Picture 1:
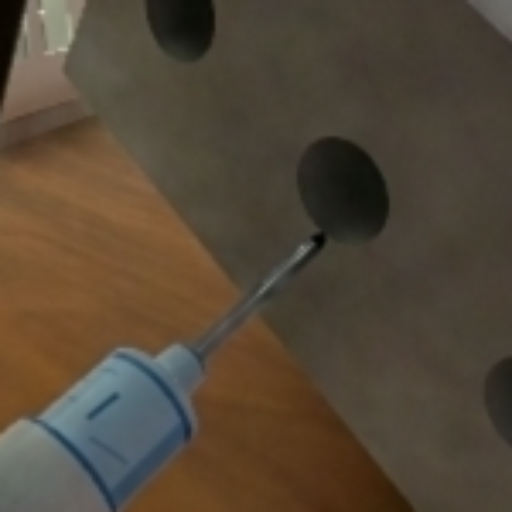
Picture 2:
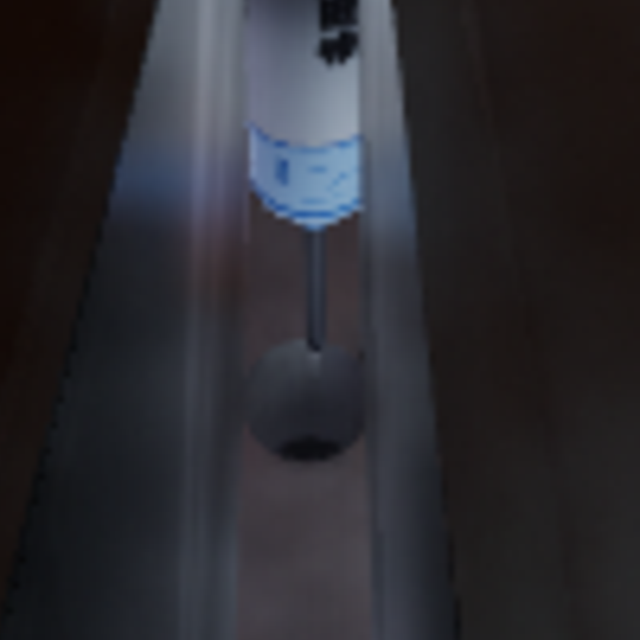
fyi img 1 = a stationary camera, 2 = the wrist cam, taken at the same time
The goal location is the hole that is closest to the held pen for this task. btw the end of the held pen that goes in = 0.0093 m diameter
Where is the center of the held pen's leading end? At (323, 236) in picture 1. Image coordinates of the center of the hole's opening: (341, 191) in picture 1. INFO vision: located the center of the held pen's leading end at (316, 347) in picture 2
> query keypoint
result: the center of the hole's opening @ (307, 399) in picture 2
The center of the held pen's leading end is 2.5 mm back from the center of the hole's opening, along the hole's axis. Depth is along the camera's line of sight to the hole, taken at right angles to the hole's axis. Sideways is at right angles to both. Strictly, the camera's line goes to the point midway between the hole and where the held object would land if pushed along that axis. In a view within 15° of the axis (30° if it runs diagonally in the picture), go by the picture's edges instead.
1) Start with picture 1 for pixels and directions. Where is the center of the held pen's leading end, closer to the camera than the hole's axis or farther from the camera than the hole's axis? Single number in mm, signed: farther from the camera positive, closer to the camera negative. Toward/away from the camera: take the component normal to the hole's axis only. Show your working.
Picture 1: leading end at (323, 236), hole at (341, 191)
Picture 2: leading end at (316, 347), hole at (307, 399)
Let g be the gap along the axis, d the offset away from picture 1's camera, and s the offset downward in picture 1
s ≈ 3.0 mm
In picture 1 it looks 3.5 mm out along the axis: 0.68 g + 0.73 d - 0.02 s = 3.5
In picture 2 it looks 0.9 mm across the axis (right is positive): 0.9 d - 0.44 s = 0.9
Solving: g = 2.6 mm, d = 2.5 mm
Answer: 2.5

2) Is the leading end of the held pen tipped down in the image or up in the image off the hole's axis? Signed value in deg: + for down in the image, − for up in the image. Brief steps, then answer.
Leading end at (323, 236)
30 mm back along its center line: (95, 448)
If it were straight, that would be at (69, 376)
The difference has a component of 78.3 px down in the image
At about 13.55 px/mm, that's 78.3 / 13.55 = 5.8 mm
Its tail end leans asin(5.8 / 30) = 11° that way, so its leading end points up in the image
Answer: -11

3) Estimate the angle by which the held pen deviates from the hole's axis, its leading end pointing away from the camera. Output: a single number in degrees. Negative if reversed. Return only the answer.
-6

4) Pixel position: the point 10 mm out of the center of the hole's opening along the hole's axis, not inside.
(272, 226)

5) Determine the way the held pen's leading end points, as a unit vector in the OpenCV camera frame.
[0.64, -0.49, 0.60]

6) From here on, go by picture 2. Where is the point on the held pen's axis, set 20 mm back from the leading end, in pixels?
(314, 204)

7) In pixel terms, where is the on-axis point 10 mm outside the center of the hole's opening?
(306, 359)

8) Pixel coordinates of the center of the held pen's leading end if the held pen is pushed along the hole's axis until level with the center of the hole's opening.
(316, 357)

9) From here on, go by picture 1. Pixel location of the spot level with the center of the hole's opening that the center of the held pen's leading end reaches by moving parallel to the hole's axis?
(339, 227)
